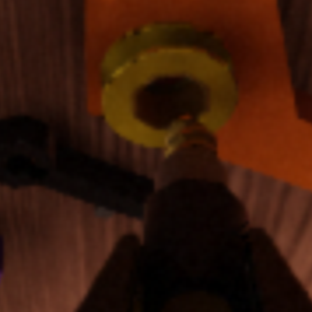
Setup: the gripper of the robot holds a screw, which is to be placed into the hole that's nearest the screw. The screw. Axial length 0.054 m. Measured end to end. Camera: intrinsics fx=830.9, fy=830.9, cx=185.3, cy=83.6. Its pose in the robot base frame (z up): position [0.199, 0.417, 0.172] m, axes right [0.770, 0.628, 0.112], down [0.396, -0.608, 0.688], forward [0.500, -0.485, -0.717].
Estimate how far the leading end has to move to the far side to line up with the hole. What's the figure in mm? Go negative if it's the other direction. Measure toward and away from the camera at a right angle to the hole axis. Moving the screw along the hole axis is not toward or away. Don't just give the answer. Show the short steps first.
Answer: Leading end at (190, 132), hole at (171, 103)
Gap along the axis ≈ 12.7 mm
Pushed straight in, it lands at (184, 94)
Its miss has a component of 6.7 px to the near side
Scale that way ≈ 2.86 px/mm
Offset = 6.7 / 2.86 = 2.3 mm
Answer: 2.3

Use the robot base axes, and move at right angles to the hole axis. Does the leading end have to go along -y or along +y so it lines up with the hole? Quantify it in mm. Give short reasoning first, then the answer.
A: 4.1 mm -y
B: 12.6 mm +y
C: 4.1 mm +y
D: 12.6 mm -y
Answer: Move right ≈ -3.5 mm, along [0.71, 0.71, 0.00]
Move to the far side ≈ 2.3 mm, along [0.71, -0.71, 0.00]
y: -3.5 × 0.71 + 2.3 × -0.71 = -4.1 mm
Answer: A

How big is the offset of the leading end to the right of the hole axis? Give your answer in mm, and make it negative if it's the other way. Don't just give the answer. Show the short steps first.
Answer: Leading end at (190, 132), hole at (171, 103)
Gap along the axis ≈ 12.7 mm
Pushed straight in, it lands at (184, 94)
Its miss has a component of 14.2 px right
Scale that way ≈ 4.06 px/mm
Offset = 14.2 / 4.06 = 3.5 mm
Answer: 3.5

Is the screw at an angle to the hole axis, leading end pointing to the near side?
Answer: no

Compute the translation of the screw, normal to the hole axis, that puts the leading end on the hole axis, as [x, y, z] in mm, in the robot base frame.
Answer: [-0.8, -4.1, 0.0]

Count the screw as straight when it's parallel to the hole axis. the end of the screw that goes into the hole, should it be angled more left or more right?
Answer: left

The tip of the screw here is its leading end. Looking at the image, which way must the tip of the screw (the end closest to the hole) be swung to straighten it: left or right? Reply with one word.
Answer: left

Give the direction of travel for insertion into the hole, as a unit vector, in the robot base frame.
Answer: [0.00, 0.00, -1.00]

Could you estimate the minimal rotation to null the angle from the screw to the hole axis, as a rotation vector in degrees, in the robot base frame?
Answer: [3, 10, 0]

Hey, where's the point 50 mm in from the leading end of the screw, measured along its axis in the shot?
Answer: (196, 300)

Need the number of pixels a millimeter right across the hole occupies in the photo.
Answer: 4.0

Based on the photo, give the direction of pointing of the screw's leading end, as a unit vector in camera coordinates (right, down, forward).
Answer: [-0.02, -0.58, 0.82]

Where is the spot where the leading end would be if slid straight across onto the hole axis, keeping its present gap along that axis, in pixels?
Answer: (176, 141)
